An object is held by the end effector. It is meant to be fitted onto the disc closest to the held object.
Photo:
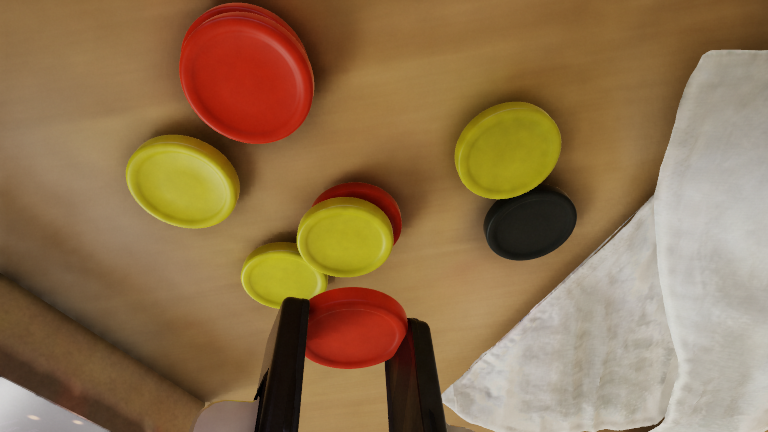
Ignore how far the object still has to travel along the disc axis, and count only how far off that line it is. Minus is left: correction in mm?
-2 mm

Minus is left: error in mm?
2 mm

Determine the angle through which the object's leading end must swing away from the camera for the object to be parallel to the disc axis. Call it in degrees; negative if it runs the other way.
1

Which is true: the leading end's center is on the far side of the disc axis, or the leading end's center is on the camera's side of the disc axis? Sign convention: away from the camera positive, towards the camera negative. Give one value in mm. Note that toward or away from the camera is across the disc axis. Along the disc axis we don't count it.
5

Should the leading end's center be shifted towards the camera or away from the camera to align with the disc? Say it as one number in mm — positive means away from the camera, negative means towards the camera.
-5
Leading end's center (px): [351, 322]
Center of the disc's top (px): [345, 245]
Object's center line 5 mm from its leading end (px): [351, 337]
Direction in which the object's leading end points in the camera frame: [-0.07, -0.63, 0.77]
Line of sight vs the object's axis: 54°
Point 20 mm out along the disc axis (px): [344, 291]

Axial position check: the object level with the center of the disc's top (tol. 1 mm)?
No
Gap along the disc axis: 27 mm
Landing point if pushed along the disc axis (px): [351, 257]
